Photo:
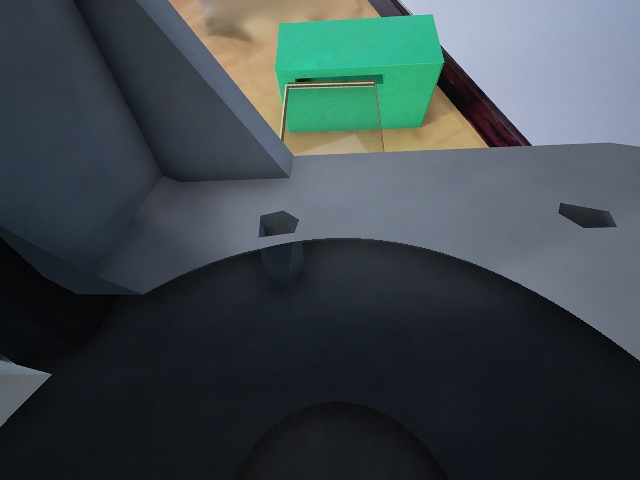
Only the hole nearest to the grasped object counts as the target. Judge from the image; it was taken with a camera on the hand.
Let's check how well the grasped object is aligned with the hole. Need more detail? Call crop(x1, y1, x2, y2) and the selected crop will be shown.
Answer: crop(240, 0, 460, 220)
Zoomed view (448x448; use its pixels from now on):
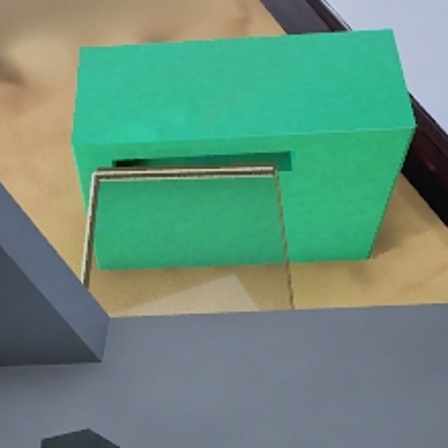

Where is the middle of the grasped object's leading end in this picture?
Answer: (184, 167)

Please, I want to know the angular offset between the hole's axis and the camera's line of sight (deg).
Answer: 38°

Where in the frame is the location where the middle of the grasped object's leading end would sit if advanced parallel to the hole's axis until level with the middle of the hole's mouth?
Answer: (184, 126)

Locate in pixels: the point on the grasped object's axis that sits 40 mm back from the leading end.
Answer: (185, 272)

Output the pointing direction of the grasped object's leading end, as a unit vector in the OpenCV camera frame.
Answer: [0.01, -0.90, 0.43]

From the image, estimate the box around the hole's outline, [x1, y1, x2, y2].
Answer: [111, 150, 295, 179]

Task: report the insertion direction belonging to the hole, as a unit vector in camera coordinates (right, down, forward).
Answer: [0.00, -0.92, 0.39]

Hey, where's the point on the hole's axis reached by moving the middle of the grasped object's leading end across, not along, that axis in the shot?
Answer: (204, 205)

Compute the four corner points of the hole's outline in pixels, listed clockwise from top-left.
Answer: (111, 160), (295, 150), (292, 170), (114, 179)

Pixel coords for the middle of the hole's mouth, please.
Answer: (202, 165)

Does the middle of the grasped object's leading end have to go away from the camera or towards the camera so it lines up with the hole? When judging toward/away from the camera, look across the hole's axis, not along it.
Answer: Away

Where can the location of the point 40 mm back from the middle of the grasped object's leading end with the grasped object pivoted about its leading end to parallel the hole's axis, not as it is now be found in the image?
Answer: (186, 278)

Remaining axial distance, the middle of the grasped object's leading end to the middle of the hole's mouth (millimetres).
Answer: 17 mm

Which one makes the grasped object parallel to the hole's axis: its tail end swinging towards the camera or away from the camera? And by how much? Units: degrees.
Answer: Away, 3°

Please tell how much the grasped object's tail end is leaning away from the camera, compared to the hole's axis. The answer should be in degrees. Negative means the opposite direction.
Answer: -3
